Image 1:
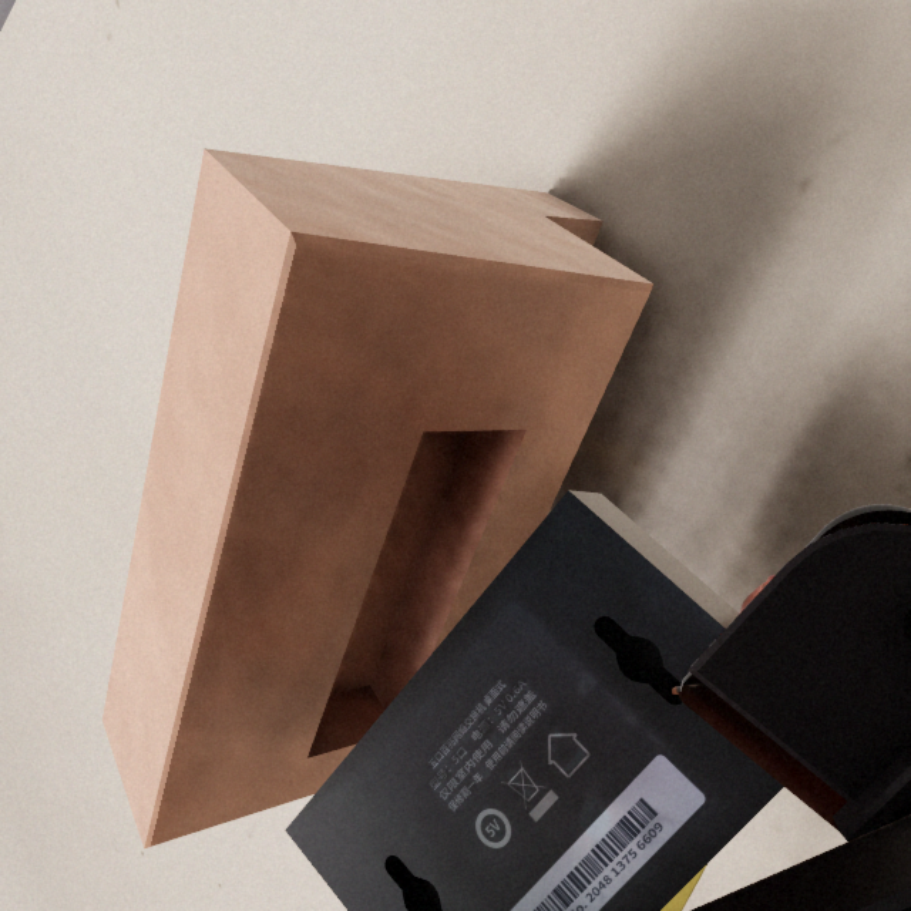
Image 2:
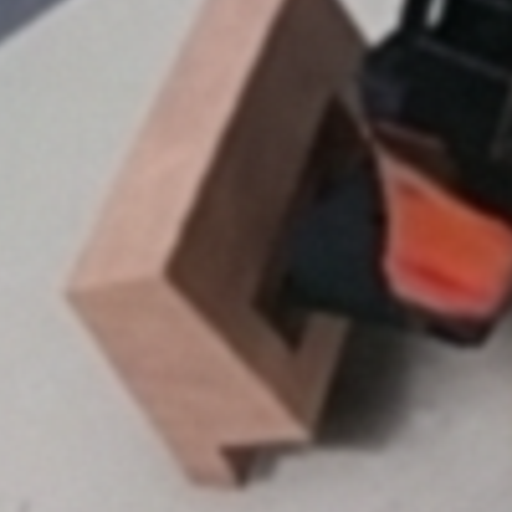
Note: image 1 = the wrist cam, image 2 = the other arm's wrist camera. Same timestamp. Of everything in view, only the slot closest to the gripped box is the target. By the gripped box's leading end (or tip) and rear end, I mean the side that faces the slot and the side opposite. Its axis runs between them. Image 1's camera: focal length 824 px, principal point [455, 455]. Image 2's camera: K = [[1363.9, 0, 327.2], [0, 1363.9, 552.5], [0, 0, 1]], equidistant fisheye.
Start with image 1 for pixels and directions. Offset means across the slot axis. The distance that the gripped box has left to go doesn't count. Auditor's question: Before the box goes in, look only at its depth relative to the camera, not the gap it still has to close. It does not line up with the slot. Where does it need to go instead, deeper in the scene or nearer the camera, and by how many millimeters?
Deeper in the scene, 2.1 mm
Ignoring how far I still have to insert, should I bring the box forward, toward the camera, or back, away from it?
I should bring it back.
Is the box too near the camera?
Yes
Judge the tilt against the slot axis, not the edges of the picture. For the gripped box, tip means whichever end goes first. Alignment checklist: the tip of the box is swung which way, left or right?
left
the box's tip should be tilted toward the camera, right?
no
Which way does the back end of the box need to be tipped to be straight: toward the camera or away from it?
The back end needs to be tipped toward the camera.
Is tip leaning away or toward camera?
toward
